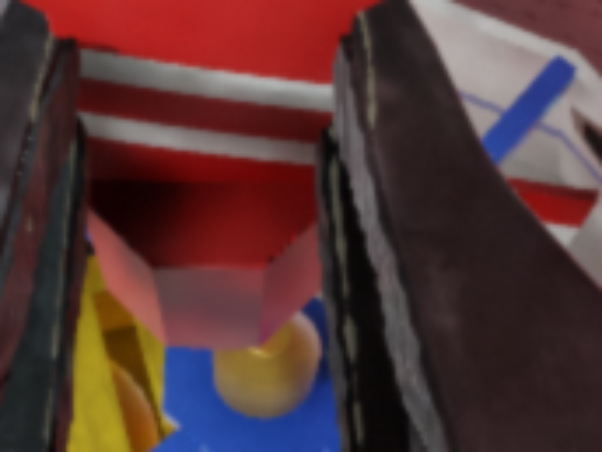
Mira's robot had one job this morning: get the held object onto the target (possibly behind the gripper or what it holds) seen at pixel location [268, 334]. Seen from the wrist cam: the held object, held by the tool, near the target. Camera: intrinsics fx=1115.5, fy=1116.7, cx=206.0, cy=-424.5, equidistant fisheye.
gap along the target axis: 35.2 mm
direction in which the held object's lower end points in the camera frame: [0.02, 0.81, 0.58]
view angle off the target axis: 16°
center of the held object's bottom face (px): (214, 253)
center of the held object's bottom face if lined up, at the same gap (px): (275, 261)
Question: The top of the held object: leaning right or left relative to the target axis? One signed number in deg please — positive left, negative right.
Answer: 0
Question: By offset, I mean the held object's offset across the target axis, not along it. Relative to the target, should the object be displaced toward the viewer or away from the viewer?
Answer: Toward the viewer
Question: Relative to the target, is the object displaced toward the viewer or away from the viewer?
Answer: Away from the viewer
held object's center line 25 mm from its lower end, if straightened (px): (211, 176)
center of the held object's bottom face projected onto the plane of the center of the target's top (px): (217, 328)
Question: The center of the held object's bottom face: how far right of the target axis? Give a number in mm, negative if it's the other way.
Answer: -7.6
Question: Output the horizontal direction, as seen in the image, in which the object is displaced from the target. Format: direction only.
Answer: left
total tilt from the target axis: 0°
